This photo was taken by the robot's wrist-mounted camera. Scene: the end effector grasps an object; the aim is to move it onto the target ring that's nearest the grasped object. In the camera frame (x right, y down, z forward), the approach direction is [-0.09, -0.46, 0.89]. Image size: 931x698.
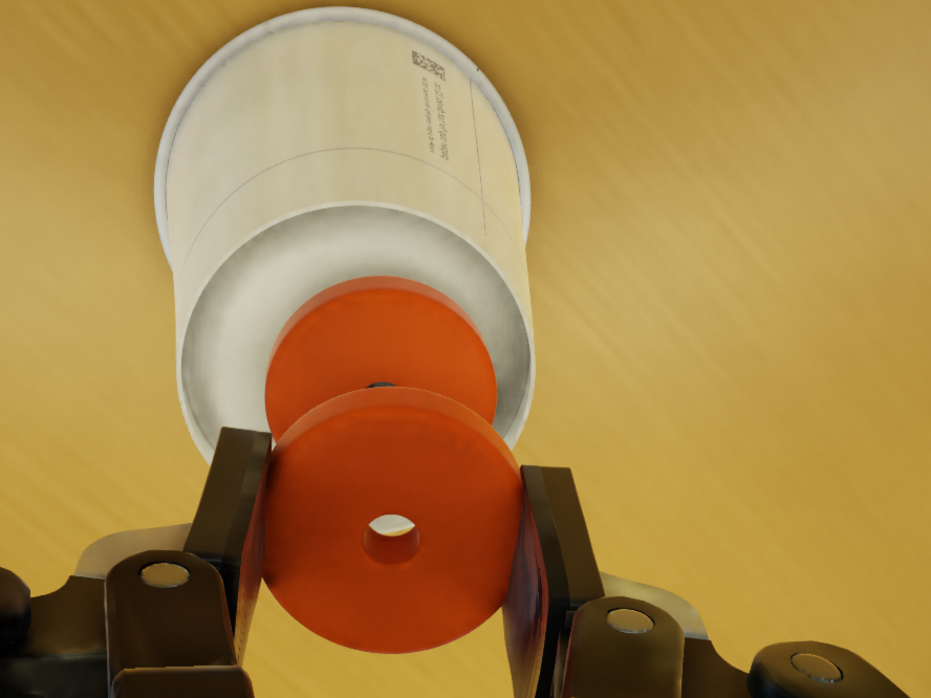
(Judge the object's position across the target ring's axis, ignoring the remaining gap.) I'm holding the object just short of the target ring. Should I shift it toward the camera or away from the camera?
I should shift it toward the camera.
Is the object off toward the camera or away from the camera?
away from the camera
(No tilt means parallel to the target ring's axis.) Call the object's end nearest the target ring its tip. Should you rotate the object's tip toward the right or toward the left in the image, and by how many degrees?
Toward the left, 3°
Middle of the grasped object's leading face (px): (392, 507)
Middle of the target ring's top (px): (381, 404)
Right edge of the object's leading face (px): (525, 495)
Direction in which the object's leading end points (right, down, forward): [-0.03, -0.45, 0.89]
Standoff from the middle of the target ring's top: 31.7 mm
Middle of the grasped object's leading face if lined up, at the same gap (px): (392, 495)
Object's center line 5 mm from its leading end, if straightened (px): (394, 524)
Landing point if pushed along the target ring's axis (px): (381, 415)
